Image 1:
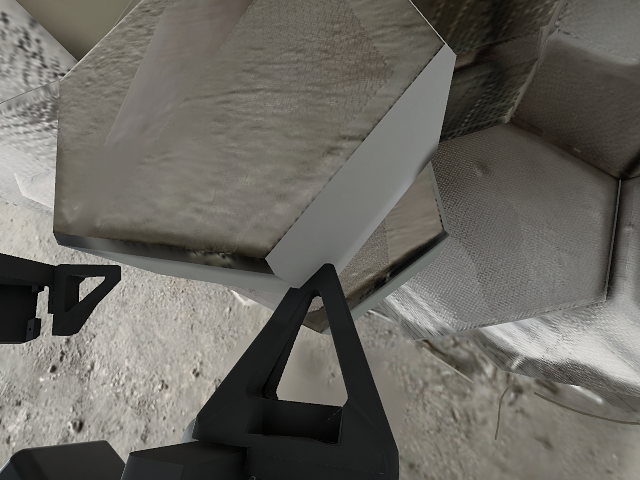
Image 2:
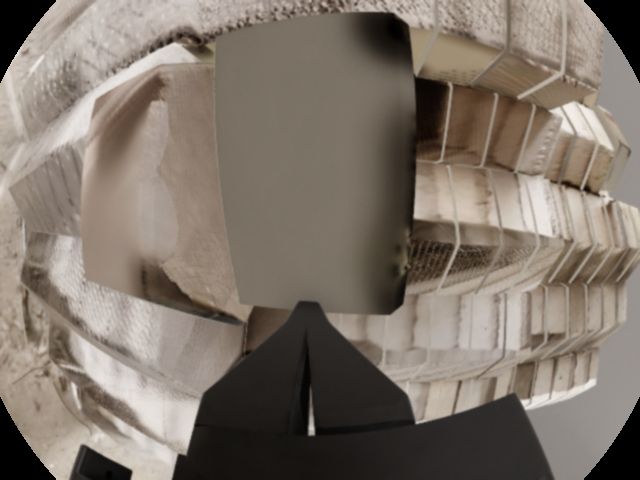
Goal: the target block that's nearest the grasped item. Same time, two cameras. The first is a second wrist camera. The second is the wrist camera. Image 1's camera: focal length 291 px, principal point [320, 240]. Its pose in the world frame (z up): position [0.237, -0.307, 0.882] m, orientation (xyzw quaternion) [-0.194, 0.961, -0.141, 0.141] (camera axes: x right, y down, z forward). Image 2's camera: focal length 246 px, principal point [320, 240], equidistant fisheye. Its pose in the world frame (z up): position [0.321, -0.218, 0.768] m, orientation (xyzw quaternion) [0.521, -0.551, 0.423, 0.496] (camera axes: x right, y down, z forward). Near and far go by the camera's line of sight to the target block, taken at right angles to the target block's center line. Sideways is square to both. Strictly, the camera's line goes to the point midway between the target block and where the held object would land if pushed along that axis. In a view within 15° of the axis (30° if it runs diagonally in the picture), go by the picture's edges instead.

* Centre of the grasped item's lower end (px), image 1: [269, 153]
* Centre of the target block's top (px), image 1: [306, 186]
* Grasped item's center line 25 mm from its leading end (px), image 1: [254, 130]
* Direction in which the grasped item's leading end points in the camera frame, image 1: [0.24, 0.33, 0.91]
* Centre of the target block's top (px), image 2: [245, 190]
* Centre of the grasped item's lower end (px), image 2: [288, 161]
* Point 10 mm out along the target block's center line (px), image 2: [256, 190]
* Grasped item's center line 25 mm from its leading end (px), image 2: [321, 160]
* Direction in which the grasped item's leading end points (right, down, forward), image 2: [-0.99, -0.02, 0.16]
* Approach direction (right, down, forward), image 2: [-0.99, -0.05, 0.15]
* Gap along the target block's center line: 33.2 mm
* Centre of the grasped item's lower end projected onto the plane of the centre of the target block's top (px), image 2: [248, 163]
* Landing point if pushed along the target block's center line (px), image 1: [284, 177]
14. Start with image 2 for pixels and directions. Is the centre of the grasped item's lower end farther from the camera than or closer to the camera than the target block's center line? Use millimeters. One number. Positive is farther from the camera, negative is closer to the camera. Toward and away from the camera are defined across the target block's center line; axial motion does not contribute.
+5.7
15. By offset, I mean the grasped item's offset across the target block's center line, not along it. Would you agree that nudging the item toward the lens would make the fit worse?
No
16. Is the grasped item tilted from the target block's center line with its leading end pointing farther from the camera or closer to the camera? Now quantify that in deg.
0°
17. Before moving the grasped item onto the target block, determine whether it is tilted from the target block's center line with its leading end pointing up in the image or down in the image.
Down
